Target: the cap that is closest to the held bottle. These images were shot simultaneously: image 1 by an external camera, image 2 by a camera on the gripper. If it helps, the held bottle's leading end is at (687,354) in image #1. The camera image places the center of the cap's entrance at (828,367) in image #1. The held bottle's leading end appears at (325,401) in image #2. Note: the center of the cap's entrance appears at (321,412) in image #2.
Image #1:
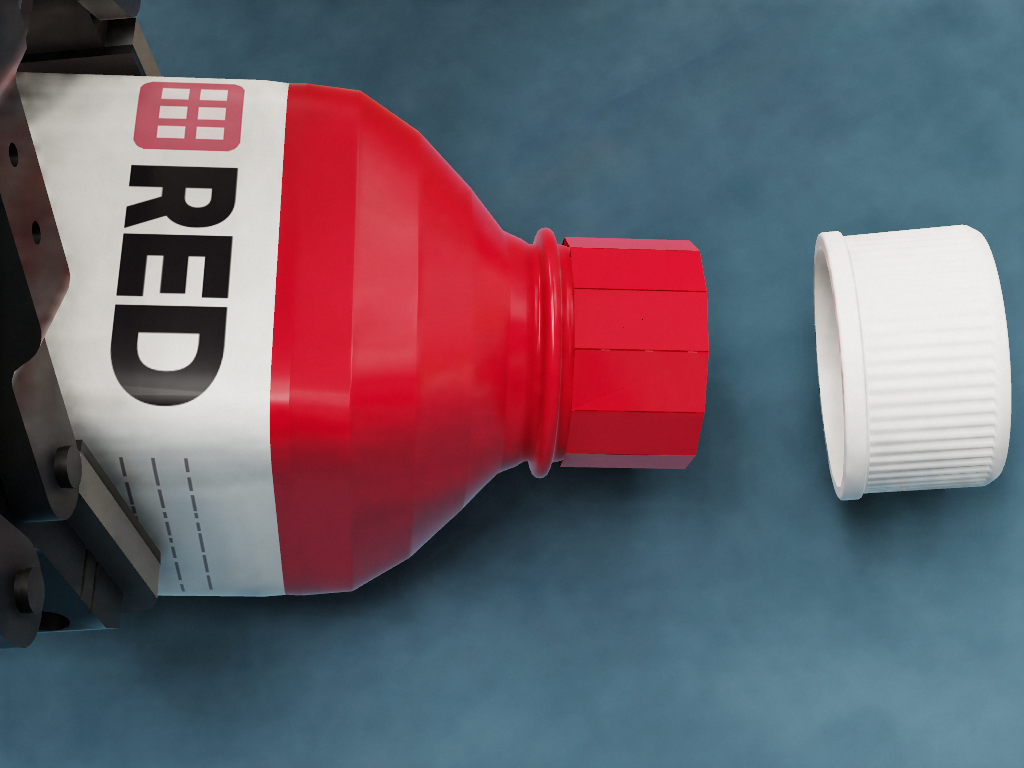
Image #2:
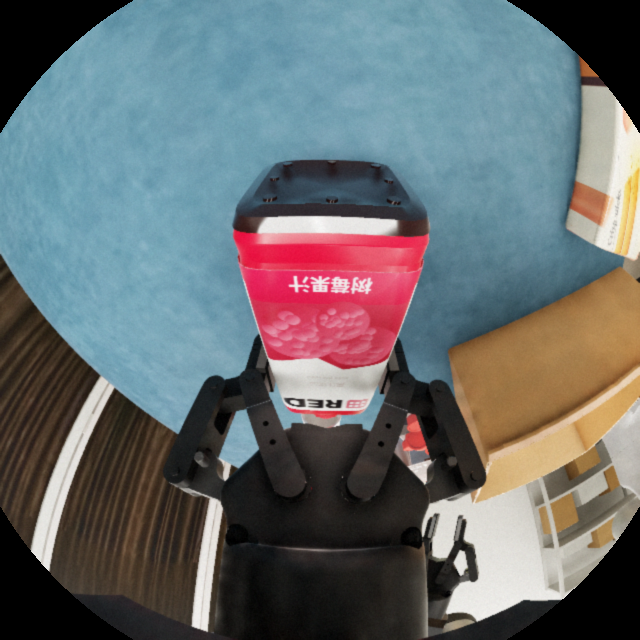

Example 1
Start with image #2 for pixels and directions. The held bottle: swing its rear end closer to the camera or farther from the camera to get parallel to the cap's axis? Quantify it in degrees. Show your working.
If it were straight, the held bottle would be seen about 32° from end-on
It's seen about 21° from end-on
Its rear end leans 32 - 21 = 11° closer to the camera, so its leading end points farther from the camera
So: 11 degrees farther
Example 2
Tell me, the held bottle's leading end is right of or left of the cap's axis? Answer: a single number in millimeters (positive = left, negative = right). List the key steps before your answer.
Leading end at (325,401), cap at (321,412)
Gap along the axis ≈ 20.0 mm
Pushed straight in, it lands at (325,412)
Its miss has a component of 4.2 px right
Scale that way ≈ 1.05 px/mm
Offset = 4.2 / 1.05 = 4.0 mm
So: -4.0
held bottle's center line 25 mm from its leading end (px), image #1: (517,351)
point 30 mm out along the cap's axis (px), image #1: (621,383)
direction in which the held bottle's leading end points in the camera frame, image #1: [1.00, 0.02, 0.07]
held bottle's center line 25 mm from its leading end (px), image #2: (326,390)
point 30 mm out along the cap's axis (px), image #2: (321,395)
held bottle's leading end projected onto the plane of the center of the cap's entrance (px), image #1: (825,343)
